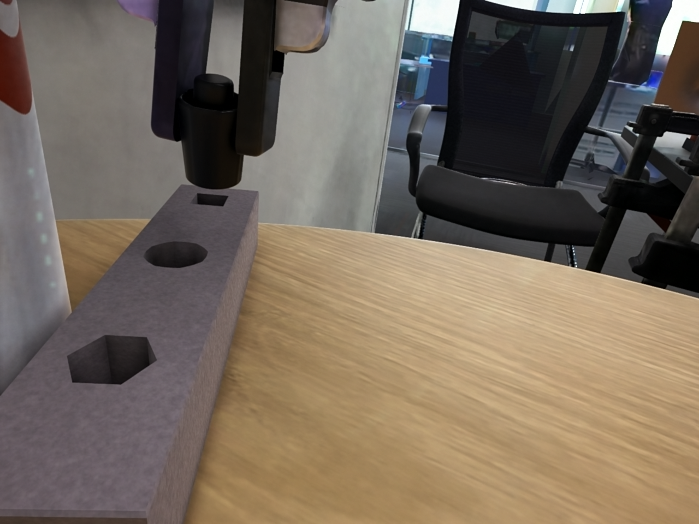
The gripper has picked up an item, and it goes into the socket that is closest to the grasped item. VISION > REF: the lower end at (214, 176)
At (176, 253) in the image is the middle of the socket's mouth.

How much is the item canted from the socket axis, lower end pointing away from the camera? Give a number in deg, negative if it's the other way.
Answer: 10
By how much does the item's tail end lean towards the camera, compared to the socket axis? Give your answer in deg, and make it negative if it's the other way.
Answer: 10
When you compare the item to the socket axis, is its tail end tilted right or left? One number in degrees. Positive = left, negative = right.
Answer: 0
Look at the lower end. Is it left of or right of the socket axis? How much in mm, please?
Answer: right, 11.4 mm
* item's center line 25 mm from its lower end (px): (213, 90)
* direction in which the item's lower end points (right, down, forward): [-0.17, 0.79, 0.59]
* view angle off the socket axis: 64 degrees
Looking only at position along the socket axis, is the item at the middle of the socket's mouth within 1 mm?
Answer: no
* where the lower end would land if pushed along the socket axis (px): (215, 253)
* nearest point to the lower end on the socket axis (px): (172, 175)
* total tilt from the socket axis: 10 degrees
